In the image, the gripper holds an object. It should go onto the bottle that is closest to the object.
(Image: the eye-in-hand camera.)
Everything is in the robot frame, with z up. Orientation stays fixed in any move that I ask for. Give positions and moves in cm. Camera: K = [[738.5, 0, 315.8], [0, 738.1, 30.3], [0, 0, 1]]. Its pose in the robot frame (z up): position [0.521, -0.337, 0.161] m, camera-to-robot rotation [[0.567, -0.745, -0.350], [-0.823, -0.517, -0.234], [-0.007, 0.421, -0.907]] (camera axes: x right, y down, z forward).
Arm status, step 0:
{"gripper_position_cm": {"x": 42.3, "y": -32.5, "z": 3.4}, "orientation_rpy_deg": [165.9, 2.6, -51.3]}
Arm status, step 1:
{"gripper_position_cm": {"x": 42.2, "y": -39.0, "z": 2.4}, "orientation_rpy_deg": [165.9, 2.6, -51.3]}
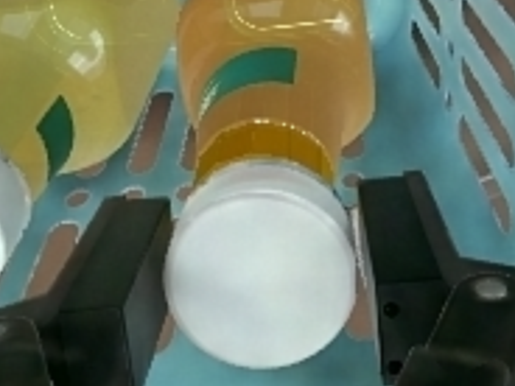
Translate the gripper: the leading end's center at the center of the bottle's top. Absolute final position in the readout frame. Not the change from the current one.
{"x": 42.3, "y": -38.8, "z": 1.7}
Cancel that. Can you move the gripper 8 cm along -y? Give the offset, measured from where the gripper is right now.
{"x": 0.0, "y": -8.0, "z": 0.0}
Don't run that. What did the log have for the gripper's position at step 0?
{"x": 42.3, "y": -32.5, "z": 3.4}
